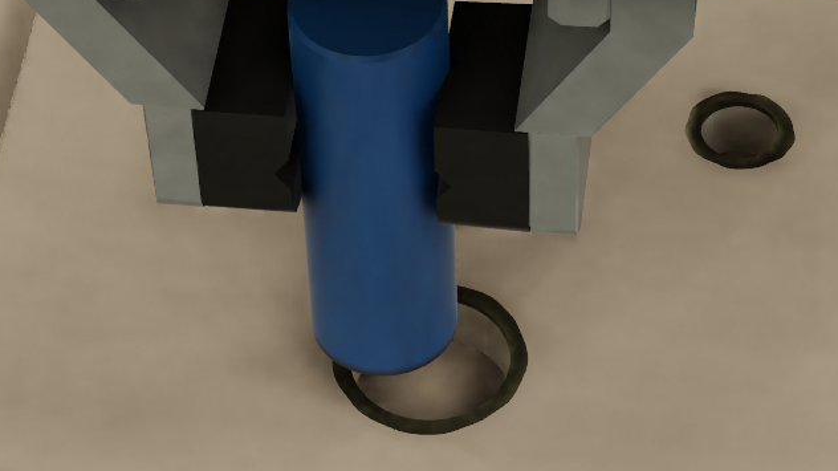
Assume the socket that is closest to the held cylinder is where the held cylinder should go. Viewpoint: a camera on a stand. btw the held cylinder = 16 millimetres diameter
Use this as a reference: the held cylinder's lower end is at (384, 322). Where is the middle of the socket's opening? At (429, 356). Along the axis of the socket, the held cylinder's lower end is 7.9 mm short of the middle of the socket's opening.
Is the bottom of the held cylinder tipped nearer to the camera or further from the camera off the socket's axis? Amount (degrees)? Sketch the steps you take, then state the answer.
If it were straight, the held cylinder would be seen about 40° from end-on
It's seen about 40° from end-on
Its rear end leans 40 - 40 = 0°
So: 0°
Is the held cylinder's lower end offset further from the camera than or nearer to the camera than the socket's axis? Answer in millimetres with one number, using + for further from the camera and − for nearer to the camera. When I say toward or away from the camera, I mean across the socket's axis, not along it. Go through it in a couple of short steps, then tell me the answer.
Bottom at (384, 322), socket at (429, 356)
Gap along the axis ≈ 7.9 mm
Pushed straight in, it lands at (387, 367)
Its miss has a component of 9.0 px nearer to the camera
Scale that way ≈ 7.0 px/mm
Offset = 9.0 / 7.0 = 1.3 mm
So: -1.3
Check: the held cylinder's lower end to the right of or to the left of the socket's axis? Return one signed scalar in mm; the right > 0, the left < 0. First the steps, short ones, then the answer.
Bottom at (384, 322), socket at (429, 356)
Gap along the axis ≈ 7.9 mm
Pushed straight in, it lands at (387, 367)
Its miss has a component of 43.2 px to the left
Scale that way ≈ 9.01 px/mm
Offset = 43.2 / 9.01 = 4.8 mm
So: -4.8
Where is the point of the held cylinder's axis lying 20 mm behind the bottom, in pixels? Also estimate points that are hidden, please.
(378, 199)
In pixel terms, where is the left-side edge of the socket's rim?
(349, 360)
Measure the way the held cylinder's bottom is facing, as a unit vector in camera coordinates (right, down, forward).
[0.06, 0.68, 0.73]
